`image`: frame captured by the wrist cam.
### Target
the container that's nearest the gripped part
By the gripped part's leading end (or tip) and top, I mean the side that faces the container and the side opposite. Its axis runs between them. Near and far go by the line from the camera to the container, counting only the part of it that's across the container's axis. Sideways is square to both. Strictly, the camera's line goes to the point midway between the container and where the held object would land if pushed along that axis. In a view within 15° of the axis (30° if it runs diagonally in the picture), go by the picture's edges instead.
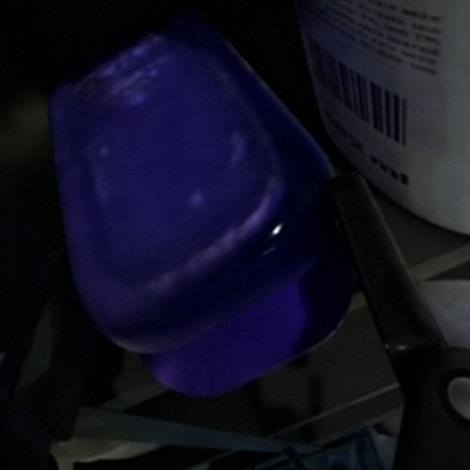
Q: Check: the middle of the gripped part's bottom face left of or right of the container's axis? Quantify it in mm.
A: 2.8 mm right
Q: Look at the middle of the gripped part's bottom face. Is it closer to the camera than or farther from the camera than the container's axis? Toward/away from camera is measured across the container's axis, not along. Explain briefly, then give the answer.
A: Leading end at (159,139), container at (195,202)
Gap along the axis ≈ 35.0 mm
Pushed straight on, it lands at (196,190)
Its miss has a component of 8.4 px farther from the camera
Scale that way ≈ 2.33 px/mm
Offset = 8.4 / 2.33 = 3.6 mm
So: farther
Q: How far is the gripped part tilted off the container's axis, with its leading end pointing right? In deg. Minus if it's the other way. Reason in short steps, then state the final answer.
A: Leading end at (159,139)
10 mm back along its center line: (143,122)
If it were straight, that would be at (145,121)
The difference has a component of 2.9 px left
At about 3.36 px/mm, that's 2.9 / 3.36 = 0.9 mm
Its top leans asin(0.9 / 10) = 5° that way, so its leading end points right
So: 5
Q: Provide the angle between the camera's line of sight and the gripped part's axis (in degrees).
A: 44
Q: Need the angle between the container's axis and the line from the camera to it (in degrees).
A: 32
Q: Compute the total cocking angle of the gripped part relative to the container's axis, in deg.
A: 5
